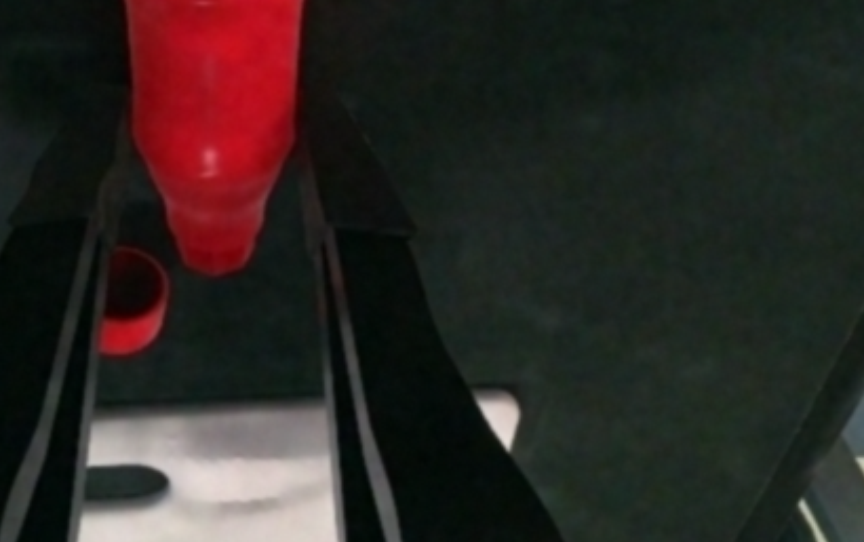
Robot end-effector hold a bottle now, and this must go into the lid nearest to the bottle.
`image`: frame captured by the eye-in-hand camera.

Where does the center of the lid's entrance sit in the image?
(121, 283)

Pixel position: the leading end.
(215, 245)

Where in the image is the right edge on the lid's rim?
(161, 290)

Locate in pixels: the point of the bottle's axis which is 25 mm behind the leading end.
(215, 156)

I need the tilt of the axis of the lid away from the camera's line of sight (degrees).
37

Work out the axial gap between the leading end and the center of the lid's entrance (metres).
0.0154

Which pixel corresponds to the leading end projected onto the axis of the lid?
(128, 236)

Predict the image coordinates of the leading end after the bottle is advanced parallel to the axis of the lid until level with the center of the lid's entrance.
(203, 290)

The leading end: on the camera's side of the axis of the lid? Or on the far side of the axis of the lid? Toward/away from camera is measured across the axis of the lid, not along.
far side

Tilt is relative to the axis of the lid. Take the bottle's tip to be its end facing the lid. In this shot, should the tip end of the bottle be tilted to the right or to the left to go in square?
It should be tilted to the left.

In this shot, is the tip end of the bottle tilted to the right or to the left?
It's tilted to the right.

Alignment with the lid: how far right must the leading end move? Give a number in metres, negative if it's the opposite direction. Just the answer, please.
-0.0177
